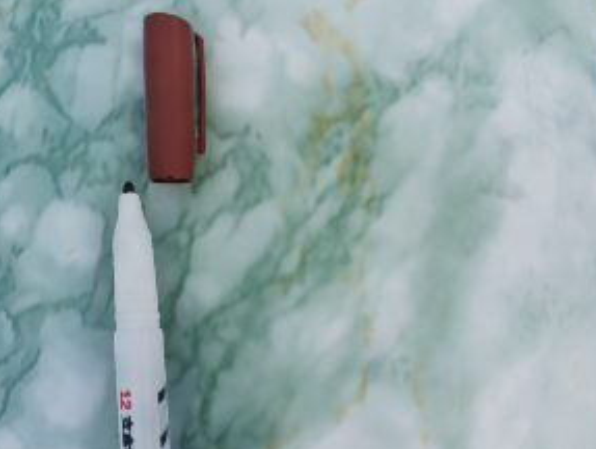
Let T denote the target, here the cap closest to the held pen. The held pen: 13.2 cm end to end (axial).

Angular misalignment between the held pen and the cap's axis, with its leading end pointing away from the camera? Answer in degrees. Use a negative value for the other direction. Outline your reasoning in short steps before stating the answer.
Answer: If it were straight, the held pen would be seen about 81° from end-on
It's seen about 68° from end-on
Its rear end leans 81 - 68 = 13° nearer to the camera, so its leading end points further from the camera
=> 13

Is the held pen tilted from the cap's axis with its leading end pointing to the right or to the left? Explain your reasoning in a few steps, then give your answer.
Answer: Leading end at (128, 181)
50 mm back along its center line: (142, 413)
If it were straight, that would be at (129, 403)
The difference has a component of 15.4 px to the right
At about 4.56 px/mm, that's 15.4 / 4.56 = 3.4 mm
Its rear end leans asin(3.4 / 50) = 4° that way, so its leading end points to the left
=> left

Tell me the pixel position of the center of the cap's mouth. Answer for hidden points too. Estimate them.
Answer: (171, 180)

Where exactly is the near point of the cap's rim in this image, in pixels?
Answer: (172, 177)

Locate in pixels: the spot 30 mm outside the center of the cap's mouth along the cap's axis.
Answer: (171, 309)

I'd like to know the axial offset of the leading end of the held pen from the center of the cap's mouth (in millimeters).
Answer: 1.1

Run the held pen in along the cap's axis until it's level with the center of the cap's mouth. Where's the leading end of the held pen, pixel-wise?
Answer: (128, 176)
